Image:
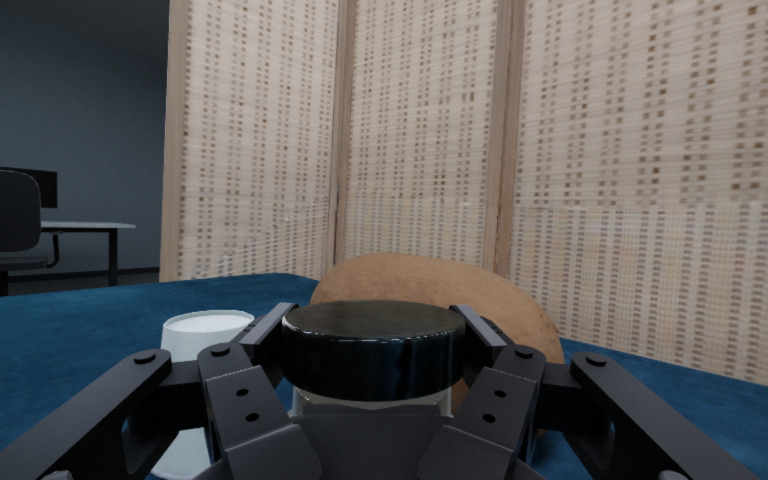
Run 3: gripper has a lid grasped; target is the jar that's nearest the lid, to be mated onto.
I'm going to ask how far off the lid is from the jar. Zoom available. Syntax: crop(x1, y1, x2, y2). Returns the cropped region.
crop(230, 140, 570, 480)
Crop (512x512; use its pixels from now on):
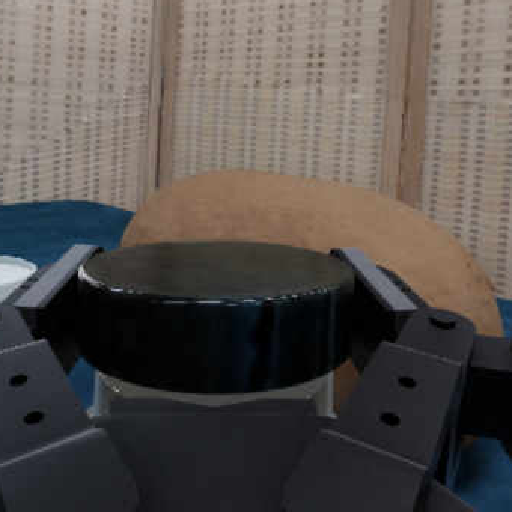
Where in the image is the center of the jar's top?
(215, 352)
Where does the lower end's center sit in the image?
(216, 334)
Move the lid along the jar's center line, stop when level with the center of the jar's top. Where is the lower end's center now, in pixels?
(215, 358)
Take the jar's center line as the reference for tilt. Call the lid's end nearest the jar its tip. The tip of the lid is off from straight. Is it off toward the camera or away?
toward
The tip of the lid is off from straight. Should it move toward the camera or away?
away
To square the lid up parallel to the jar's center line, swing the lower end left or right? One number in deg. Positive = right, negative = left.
-1.3
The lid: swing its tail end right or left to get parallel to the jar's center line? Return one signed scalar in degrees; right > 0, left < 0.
1.3
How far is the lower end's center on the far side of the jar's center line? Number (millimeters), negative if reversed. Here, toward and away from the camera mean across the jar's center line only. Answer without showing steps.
-3.3
